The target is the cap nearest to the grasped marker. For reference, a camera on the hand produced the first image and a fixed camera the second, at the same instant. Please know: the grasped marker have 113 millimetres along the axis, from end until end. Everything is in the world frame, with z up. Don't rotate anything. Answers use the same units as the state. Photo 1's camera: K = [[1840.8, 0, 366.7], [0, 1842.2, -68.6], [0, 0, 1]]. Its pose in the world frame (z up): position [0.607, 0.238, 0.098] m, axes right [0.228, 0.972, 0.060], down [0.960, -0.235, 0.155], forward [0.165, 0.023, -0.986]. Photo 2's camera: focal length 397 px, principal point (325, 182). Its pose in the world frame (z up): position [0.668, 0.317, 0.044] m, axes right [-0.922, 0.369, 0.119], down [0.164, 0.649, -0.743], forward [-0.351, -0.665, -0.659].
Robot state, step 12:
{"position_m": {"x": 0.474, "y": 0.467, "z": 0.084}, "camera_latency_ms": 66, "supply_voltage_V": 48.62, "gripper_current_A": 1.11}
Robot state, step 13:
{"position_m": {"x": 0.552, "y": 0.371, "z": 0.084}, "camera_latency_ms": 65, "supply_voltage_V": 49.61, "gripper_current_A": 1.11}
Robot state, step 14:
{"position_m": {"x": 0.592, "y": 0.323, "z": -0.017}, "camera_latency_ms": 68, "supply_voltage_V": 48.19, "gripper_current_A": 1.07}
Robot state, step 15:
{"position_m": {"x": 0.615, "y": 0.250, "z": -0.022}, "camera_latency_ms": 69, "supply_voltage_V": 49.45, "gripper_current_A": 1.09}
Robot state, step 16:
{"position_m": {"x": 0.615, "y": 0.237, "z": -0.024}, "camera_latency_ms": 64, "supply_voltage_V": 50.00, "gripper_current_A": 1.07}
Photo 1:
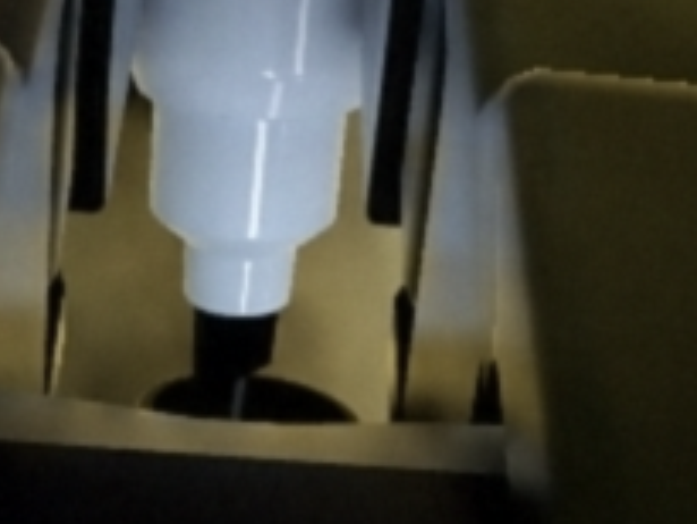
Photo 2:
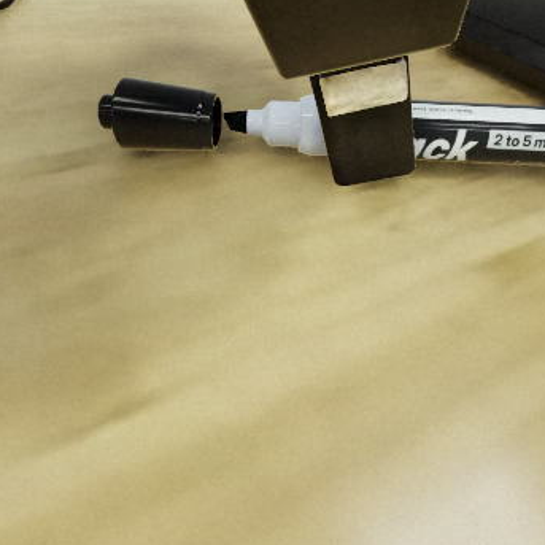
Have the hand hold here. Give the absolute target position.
{"x": 0.615, "y": 0.237, "z": -0.024}
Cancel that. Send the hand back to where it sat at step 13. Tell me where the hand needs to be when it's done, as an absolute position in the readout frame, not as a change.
{"x": 0.552, "y": 0.371, "z": 0.084}
